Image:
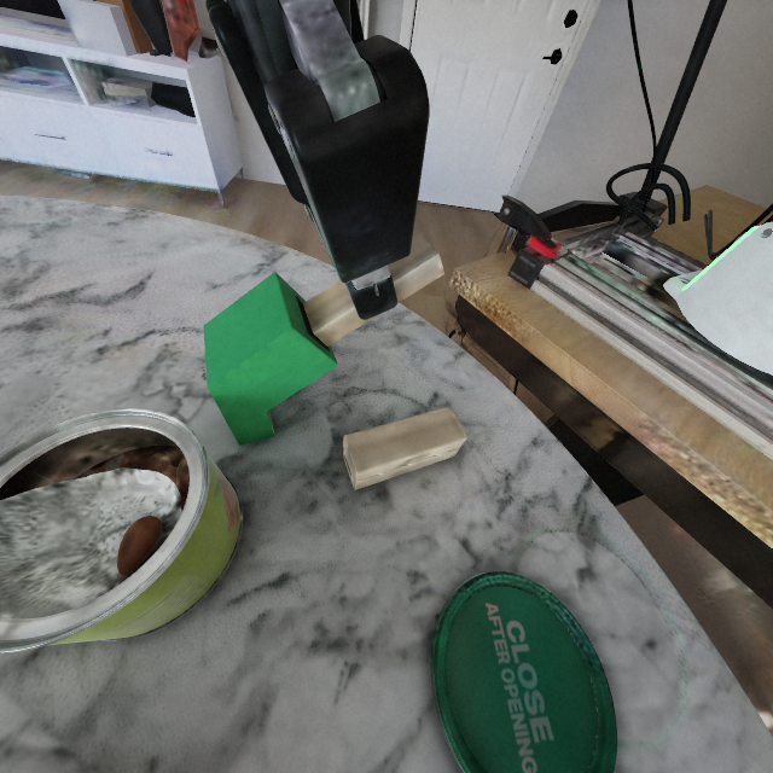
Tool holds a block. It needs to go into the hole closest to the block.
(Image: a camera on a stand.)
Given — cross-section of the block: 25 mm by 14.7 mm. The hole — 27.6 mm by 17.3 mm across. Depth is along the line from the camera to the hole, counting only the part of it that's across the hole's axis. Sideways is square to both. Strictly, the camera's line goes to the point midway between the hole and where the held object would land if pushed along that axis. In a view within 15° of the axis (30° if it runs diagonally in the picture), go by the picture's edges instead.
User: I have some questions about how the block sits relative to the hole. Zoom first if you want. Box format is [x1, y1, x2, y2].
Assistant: [250, 190, 430, 370]
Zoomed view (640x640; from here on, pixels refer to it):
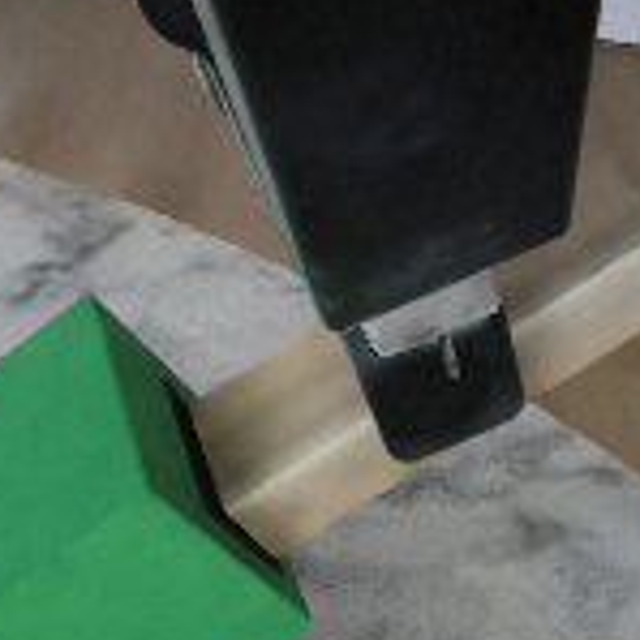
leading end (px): (230, 483)
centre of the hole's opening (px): (222, 476)
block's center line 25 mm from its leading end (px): (362, 399)
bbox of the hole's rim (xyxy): [169, 390, 275, 563]
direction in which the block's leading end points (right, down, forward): [-0.86, 0.50, 0.14]
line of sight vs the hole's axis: 75°
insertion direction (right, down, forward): [-0.84, 0.52, 0.18]
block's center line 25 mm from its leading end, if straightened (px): (358, 394)
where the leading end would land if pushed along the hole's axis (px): (226, 486)
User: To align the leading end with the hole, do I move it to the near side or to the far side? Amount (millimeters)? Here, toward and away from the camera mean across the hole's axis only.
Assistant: Unclear from this view: somewhere between 8.0 mm to the near side and 4.0 mm to the far side. I'd look again from closer, or from another side.
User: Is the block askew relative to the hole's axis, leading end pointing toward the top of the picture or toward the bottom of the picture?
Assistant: up
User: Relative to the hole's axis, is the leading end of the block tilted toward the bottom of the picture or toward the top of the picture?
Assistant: up
